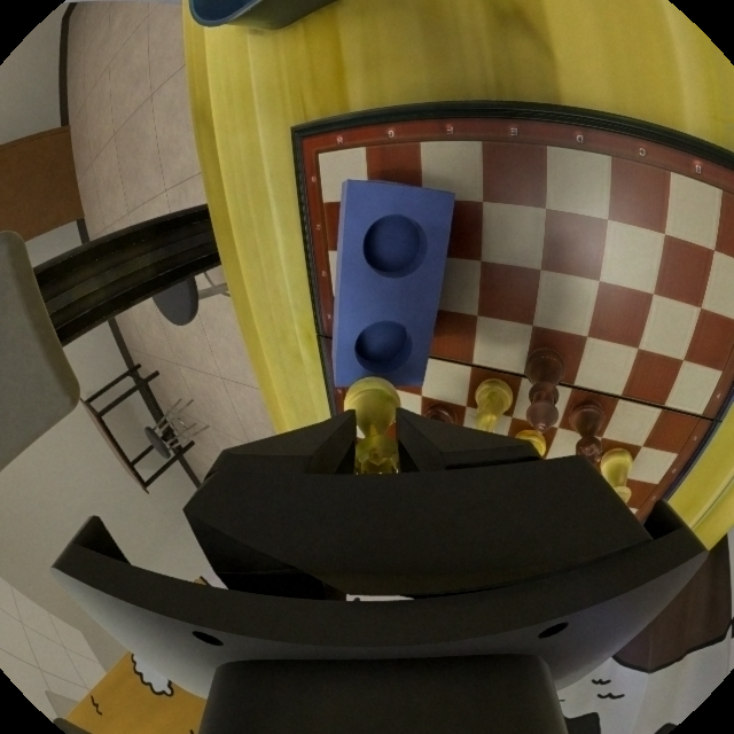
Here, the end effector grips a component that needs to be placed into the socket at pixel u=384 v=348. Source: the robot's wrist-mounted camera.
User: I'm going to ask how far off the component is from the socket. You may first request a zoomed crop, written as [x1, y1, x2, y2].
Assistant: [210, 290, 420, 500]
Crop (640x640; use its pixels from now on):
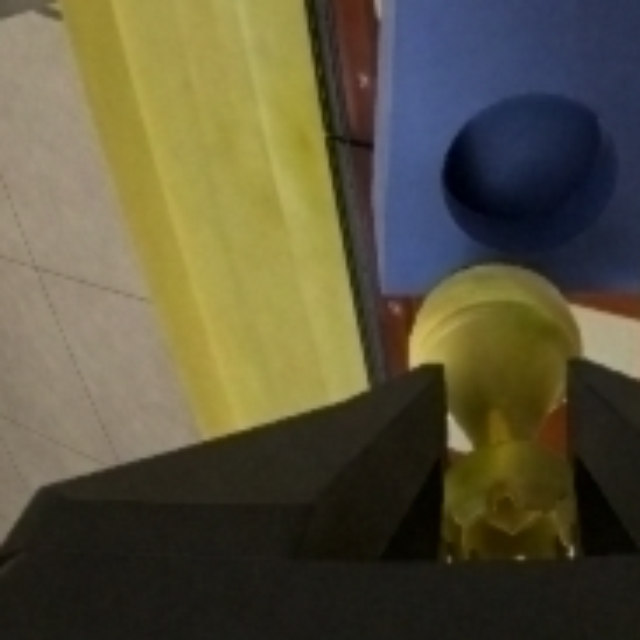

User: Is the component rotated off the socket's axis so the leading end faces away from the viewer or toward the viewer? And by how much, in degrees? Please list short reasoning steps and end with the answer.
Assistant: If it were straight, the component would be seen about 36° from end-on
It's seen about 38° from end-on
Its back end leans 38 - 36 = 2° away from the viewer, so its leading end points toward the viewer
Final answer: 2° toward

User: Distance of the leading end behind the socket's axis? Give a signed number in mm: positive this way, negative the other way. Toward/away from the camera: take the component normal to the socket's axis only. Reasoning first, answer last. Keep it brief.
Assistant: Leading end at [493, 325], socket at [531, 176]
Gap along the axis ≈ 17.0 mm
Pushed straight in, it lands at [477, 266]
Its miss has a component of 68.4 px away from the viewer
Scale that way ≈ 5.34 px/mm
Offset = 68.4 / 5.34 = 12.8 mm
Final answer: 12.8
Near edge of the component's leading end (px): [471, 263]
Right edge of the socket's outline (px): [616, 148]
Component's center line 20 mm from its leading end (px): [501, 416]
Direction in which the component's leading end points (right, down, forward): [-0.04, -0.54, 0.84]
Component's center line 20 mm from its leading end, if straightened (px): [516, 410]
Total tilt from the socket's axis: 6°
